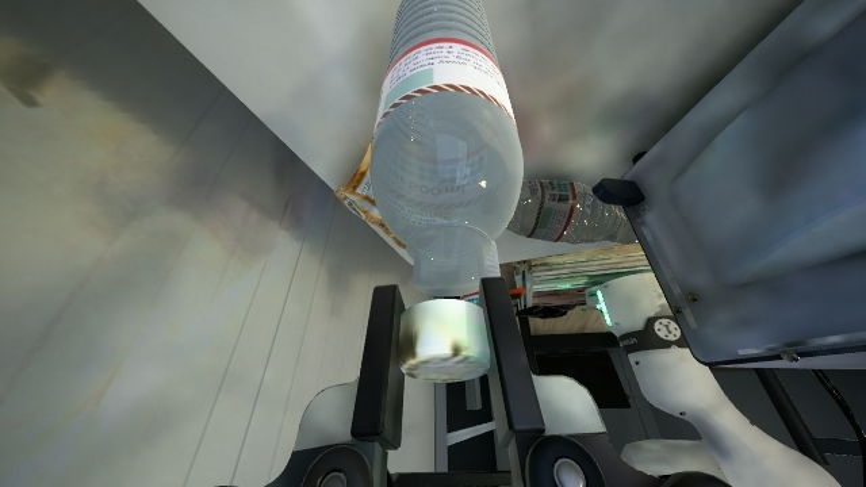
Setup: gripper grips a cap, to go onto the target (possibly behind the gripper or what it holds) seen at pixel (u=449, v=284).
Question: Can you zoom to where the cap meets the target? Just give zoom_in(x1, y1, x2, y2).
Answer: zoom_in(370, 260, 530, 420)
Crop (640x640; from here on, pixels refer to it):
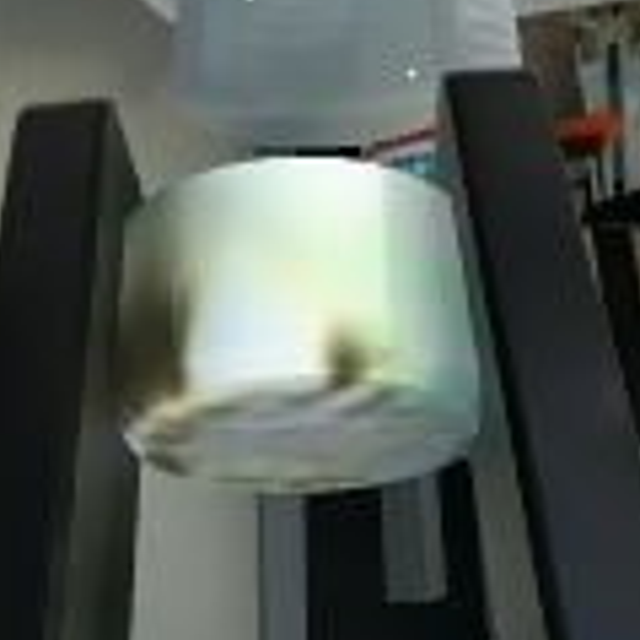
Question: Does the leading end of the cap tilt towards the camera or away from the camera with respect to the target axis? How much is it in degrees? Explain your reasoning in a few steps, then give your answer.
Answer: If it were straight, the cap would be seen about 76° from end-on
It's seen about 64° from end-on
Its tail end leans 76 - 64 = 12° towards the camera, so its leading end points away from the camera
Answer: 12° away
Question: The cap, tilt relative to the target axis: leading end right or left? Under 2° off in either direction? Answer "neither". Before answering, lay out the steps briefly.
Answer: Leading end at (295, 248)
10 mm back along its center line: (300, 380)
If it were straight, that would be at (298, 387)
The difference has a component of 3.1 px right
At about 13.8 px/mm, that's 3.1 / 13.8 = 0.2 mm
Its tail end leans asin(0.2 / 10) = 1° that way, so its leading end points left
Answer: neither
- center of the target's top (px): (318, 98)
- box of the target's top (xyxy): [173, 35, 465, 148]
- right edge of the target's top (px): (466, 95)
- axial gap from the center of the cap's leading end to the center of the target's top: 11.7 mm
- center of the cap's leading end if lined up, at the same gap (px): (323, 242)
